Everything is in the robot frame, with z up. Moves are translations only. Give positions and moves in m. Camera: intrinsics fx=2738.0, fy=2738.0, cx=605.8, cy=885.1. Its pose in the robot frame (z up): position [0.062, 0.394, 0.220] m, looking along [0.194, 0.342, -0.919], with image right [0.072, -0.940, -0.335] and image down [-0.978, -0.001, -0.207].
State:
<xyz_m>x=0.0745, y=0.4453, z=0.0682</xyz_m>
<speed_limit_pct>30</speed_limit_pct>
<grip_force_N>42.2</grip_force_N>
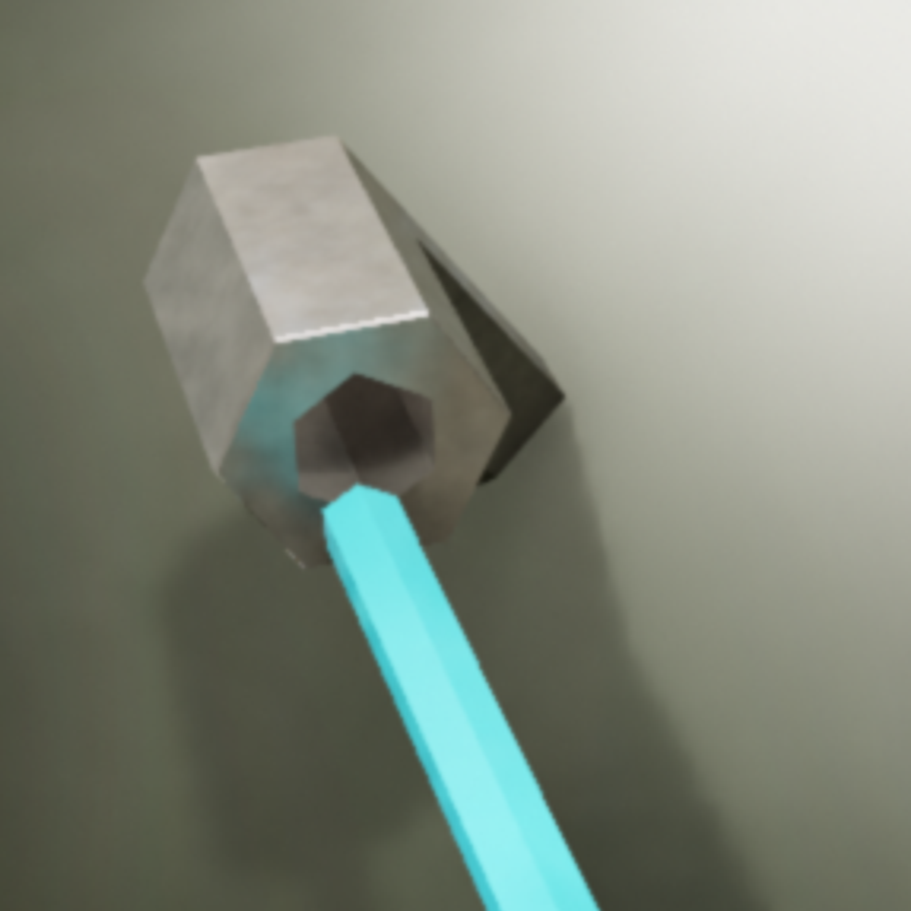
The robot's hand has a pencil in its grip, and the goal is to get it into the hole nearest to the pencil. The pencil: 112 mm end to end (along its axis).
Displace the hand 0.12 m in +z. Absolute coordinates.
x=0.0745, y=0.4453, z=0.1882
